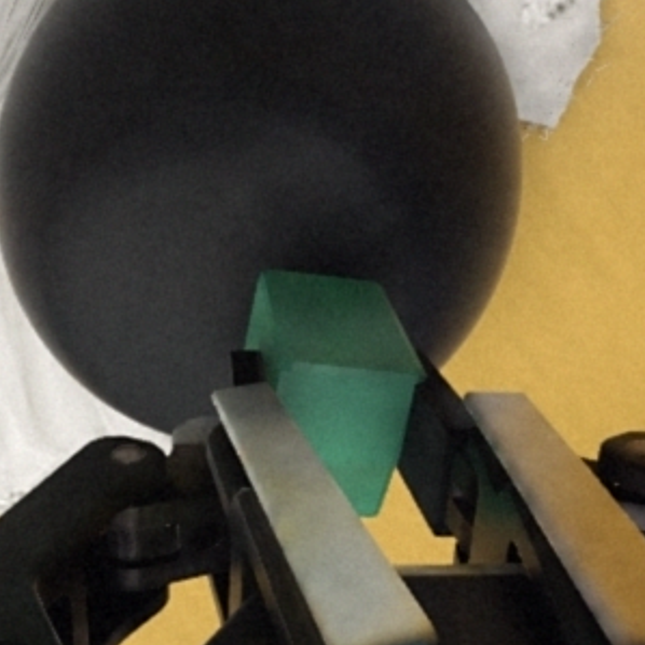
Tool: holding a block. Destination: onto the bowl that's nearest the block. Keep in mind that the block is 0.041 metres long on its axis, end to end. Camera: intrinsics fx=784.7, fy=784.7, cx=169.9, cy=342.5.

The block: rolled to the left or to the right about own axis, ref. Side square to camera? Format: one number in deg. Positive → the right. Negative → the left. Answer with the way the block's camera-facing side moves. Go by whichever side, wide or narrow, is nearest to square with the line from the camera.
+25
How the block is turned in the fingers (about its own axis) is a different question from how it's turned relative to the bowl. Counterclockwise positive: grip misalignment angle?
-8°
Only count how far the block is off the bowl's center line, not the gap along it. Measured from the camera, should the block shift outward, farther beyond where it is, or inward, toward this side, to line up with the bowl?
Outward
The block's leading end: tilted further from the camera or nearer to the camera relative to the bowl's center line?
further
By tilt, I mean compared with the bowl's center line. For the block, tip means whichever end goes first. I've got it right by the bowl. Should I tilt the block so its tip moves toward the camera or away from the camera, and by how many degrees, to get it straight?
Tip toward the camera, 7°
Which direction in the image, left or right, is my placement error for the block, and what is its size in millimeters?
Right, 18.4 mm
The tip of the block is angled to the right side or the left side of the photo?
It is angled to the left side.
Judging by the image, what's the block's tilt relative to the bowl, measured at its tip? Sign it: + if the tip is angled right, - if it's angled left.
-8°
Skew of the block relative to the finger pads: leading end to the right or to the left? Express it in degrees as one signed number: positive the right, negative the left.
-1
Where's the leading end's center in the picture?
(304, 341)
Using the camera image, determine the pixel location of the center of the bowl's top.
(232, 312)
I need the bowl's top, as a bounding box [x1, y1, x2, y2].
[61, 145, 413, 440]
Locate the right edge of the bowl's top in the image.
(413, 323)
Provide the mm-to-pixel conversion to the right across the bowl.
3.8
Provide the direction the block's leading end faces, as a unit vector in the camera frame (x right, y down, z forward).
[0.00, -0.51, 0.86]
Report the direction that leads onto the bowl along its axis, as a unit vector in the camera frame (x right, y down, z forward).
[0.14, -0.60, 0.79]
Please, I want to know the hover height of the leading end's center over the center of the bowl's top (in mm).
12.7 mm
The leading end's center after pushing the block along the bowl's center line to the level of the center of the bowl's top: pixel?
(304, 311)
